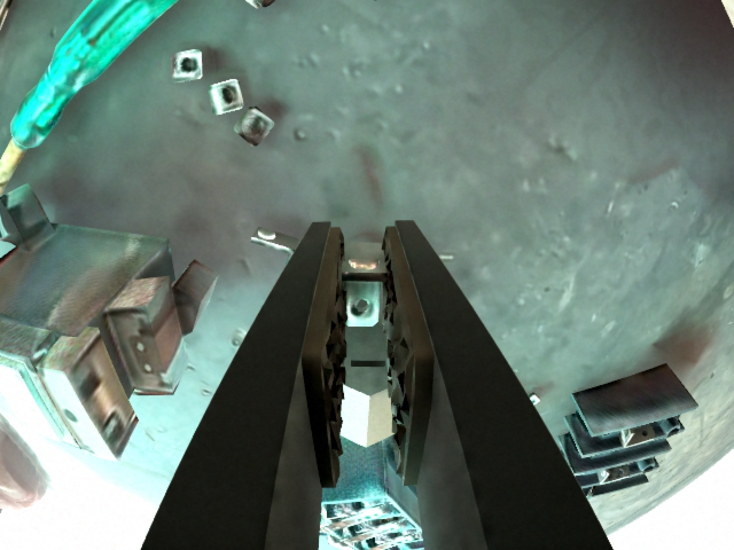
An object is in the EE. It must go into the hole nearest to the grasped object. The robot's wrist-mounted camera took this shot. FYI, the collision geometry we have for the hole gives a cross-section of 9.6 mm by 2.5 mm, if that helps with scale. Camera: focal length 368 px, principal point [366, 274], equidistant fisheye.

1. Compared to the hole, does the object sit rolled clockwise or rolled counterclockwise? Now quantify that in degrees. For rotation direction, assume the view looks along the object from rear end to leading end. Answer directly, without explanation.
Counterclockwise, 1°
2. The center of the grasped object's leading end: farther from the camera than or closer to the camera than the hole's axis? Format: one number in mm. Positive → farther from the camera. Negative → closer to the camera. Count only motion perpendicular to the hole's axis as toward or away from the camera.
-0.4
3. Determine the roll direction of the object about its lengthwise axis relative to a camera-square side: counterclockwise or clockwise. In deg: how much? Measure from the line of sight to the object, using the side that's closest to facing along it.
Counterclockwise, 2°
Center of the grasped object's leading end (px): [360, 324]
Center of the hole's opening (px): [368, 363]
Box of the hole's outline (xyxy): [350, 360, 385, 366]
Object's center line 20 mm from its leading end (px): [362, 252]
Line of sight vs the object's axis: 54°
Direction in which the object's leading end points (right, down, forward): [-0.04, 0.88, 0.47]
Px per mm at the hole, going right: 3.6
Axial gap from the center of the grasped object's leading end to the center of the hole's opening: 14.0 mm
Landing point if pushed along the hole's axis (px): [358, 364]
